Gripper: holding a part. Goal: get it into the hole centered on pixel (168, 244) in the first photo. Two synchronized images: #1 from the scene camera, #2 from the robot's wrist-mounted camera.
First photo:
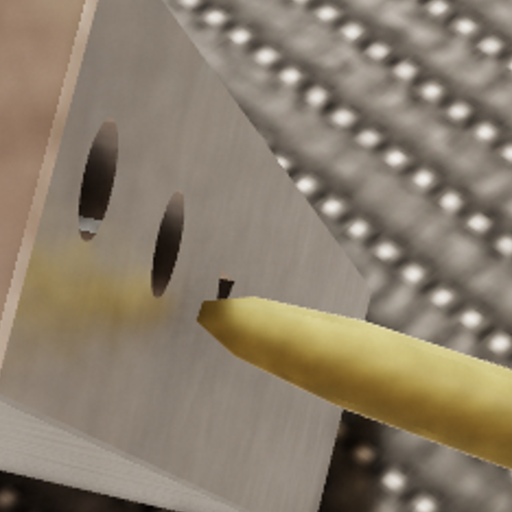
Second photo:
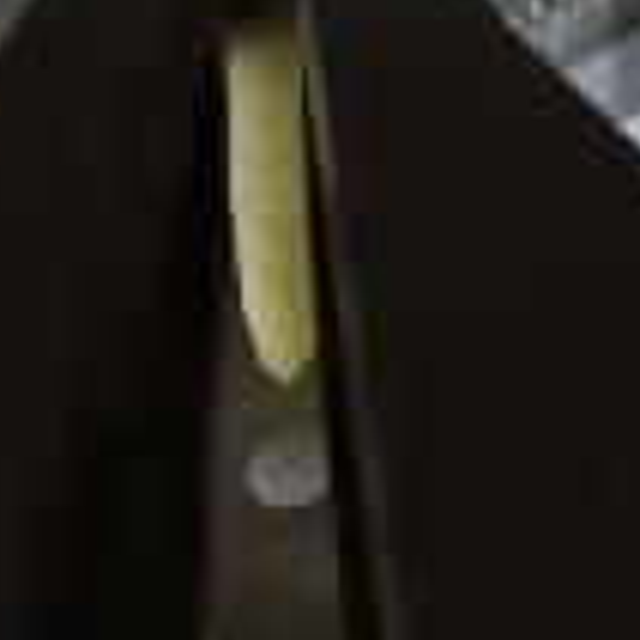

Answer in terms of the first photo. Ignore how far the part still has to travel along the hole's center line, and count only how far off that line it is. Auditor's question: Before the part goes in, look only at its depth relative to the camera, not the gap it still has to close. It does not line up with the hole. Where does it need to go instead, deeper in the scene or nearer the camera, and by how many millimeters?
Nearer the camera, 6.5 mm
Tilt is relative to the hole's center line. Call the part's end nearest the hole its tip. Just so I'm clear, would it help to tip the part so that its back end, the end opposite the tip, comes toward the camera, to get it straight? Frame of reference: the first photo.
Yes
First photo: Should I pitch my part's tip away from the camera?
Yes.
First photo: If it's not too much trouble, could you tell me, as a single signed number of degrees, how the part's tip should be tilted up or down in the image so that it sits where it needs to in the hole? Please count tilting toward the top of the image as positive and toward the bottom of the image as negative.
-7°
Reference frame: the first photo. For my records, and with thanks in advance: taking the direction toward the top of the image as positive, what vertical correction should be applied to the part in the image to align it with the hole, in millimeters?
+3.8 mm
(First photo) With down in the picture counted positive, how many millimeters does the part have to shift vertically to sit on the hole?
-3.8 mm
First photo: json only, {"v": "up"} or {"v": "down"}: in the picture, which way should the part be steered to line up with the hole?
{"v": "up"}
